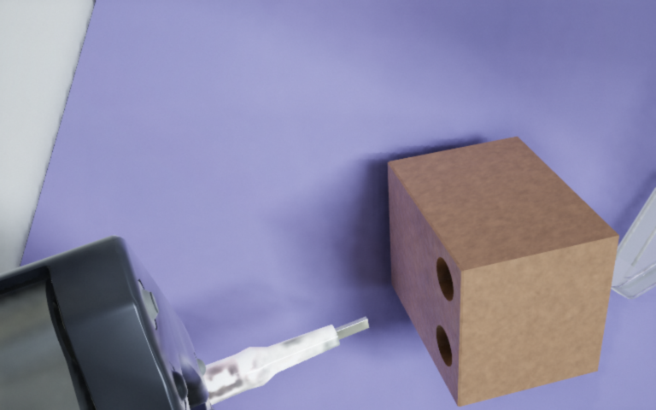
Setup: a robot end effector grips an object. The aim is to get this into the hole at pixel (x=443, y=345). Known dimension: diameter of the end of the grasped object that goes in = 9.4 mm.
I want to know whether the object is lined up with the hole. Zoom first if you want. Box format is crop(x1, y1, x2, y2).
crop(270, 150, 530, 410)
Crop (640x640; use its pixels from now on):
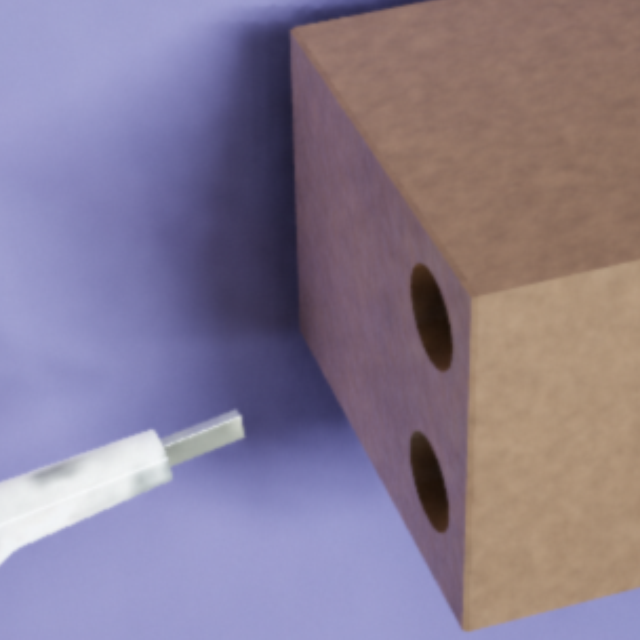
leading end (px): (241,423)
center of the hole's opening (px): (429,481)
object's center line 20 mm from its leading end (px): (50,498)
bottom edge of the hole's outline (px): (442,533)
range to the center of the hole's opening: 19.6 cm
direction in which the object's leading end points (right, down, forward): [0.92, -0.33, 0.19]
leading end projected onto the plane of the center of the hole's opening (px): (404,384)
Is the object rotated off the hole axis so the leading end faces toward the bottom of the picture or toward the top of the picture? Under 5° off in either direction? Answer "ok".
up
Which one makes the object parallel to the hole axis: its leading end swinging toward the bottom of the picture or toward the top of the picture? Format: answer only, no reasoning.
down
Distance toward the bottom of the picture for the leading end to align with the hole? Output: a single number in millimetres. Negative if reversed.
+9.7
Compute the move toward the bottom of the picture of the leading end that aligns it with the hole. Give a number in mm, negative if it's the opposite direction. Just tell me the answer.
+9.7
